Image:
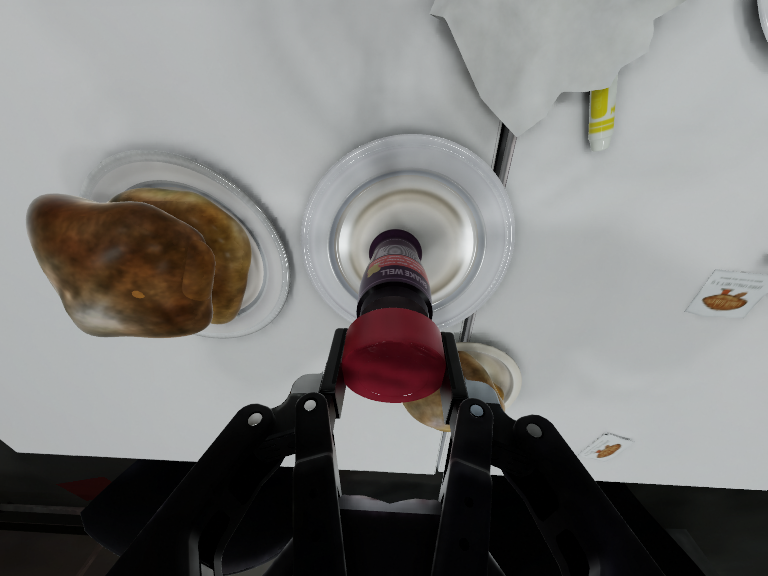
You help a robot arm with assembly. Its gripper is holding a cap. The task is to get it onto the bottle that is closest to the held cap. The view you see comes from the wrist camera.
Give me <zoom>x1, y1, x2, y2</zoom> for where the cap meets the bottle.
<zoom>340, 250, 510, 420</zoom>
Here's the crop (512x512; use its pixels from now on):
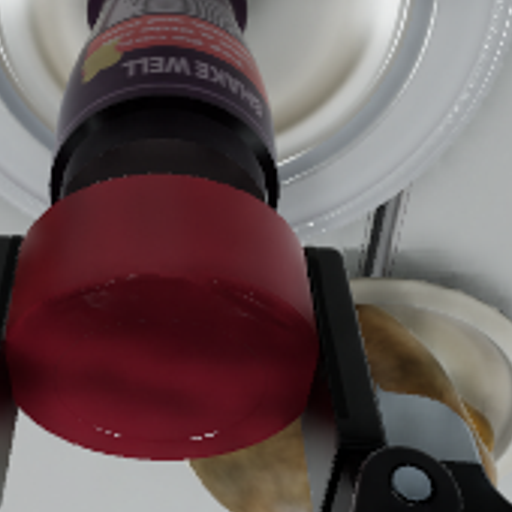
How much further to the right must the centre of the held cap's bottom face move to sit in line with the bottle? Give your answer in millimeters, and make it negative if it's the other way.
0.3
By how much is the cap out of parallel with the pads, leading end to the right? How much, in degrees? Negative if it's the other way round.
-0.6
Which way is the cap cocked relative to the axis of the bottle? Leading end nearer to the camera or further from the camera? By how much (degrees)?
Nearer, 8.7°
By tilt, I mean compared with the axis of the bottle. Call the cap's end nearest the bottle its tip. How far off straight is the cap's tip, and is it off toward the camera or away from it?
8.7°, toward the camera
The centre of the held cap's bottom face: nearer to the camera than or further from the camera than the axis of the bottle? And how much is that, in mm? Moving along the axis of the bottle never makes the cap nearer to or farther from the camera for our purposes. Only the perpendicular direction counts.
Nearer, 5.0 mm
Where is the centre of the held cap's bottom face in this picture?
(160, 277)
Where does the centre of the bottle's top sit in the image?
(162, 230)
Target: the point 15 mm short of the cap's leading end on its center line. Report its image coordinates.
(160, 351)
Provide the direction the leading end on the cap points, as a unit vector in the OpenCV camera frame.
[0.03, -0.63, 0.78]
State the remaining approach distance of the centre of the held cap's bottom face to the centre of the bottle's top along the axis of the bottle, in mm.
19.3 mm
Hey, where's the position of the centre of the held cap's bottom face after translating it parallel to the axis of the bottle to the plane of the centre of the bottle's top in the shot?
(161, 209)
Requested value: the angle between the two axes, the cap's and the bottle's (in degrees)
8.7°
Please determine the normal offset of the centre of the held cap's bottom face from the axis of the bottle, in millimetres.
5.1 mm
